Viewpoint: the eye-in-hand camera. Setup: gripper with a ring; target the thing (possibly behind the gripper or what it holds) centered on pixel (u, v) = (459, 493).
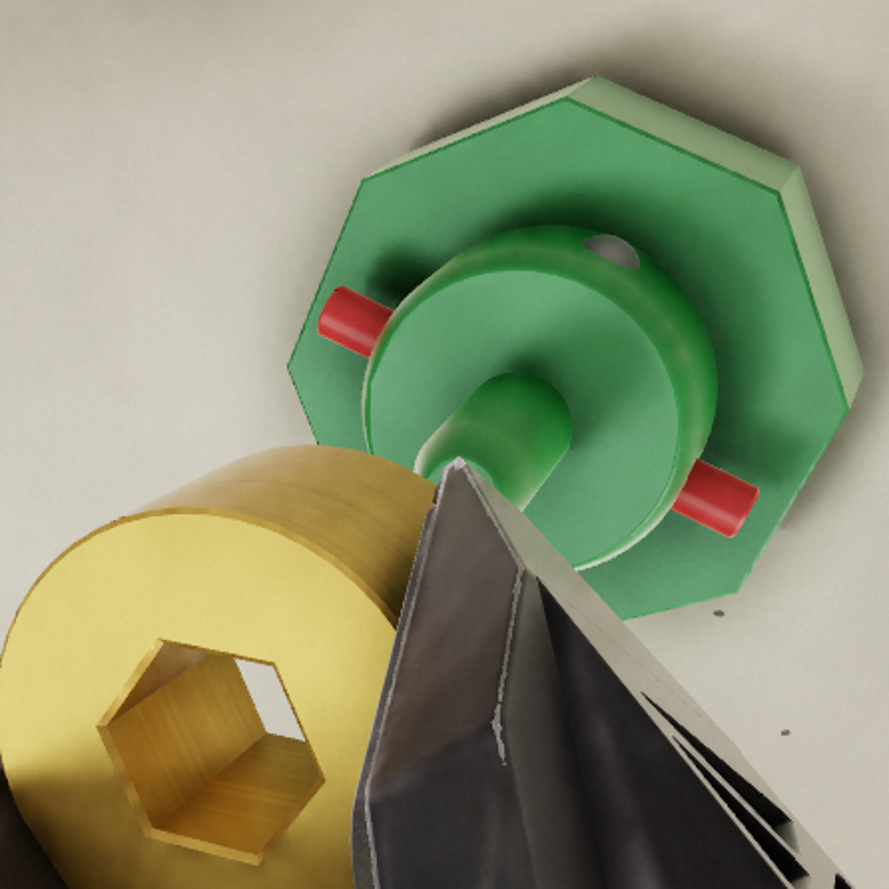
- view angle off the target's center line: 25°
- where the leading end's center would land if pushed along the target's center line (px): [475, 479]
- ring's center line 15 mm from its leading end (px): [223, 740]

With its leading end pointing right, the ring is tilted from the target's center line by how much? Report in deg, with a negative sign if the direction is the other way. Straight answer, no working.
2

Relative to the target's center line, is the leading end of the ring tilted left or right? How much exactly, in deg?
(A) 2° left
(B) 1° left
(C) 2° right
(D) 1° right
C
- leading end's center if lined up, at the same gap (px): [305, 675]
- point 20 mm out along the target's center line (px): [375, 593]
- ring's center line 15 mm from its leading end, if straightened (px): [228, 771]
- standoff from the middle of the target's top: 33.3 mm

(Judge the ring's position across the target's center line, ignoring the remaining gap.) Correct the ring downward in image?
Yes
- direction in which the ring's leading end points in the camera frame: [0.46, -0.30, 0.83]
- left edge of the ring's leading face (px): [129, 616]
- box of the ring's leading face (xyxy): [128, 444, 539, 860]
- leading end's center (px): [323, 659]

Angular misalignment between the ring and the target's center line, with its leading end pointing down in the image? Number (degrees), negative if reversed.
7

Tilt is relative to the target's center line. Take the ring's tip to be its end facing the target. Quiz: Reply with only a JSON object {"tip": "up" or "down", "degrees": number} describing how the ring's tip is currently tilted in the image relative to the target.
{"tip": "down", "degrees": 7}
